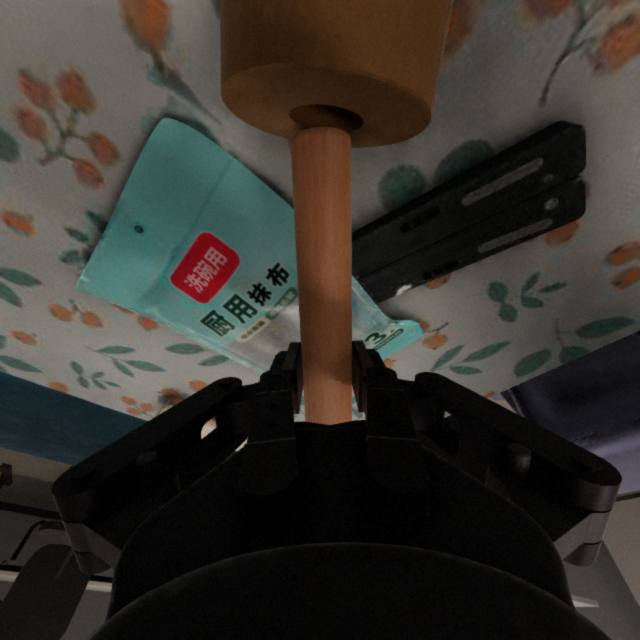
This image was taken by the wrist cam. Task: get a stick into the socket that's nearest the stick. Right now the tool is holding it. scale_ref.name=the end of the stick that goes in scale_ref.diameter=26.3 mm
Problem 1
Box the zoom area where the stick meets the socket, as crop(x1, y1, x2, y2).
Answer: crop(180, 60, 490, 370)
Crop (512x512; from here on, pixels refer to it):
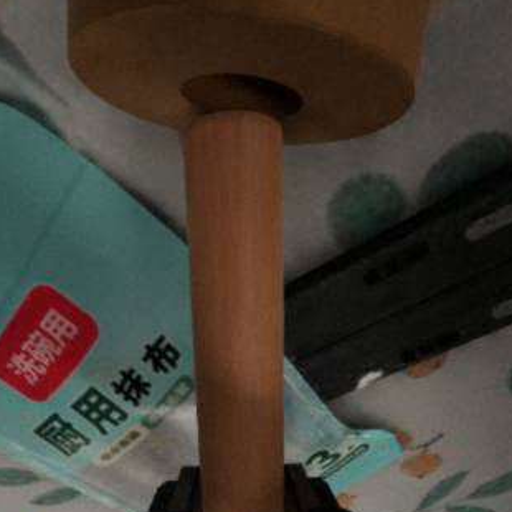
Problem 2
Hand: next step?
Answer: Tilt the stick's back end 8° left, pivoting on its leading end. Move the stick 1.9 mm right and 10.0 mm closer to the camera. Then push it straight in.
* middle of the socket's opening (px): (241, 99)
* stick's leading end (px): (232, 124)
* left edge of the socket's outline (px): (180, 91)
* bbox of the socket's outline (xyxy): [180, 73, 303, 119]
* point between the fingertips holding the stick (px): (242, 499)
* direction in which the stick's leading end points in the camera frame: [-0.03, -0.95, -0.30]
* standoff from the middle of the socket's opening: 2.9 mm
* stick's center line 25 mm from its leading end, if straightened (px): (223, 228)
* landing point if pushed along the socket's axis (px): (233, 111)
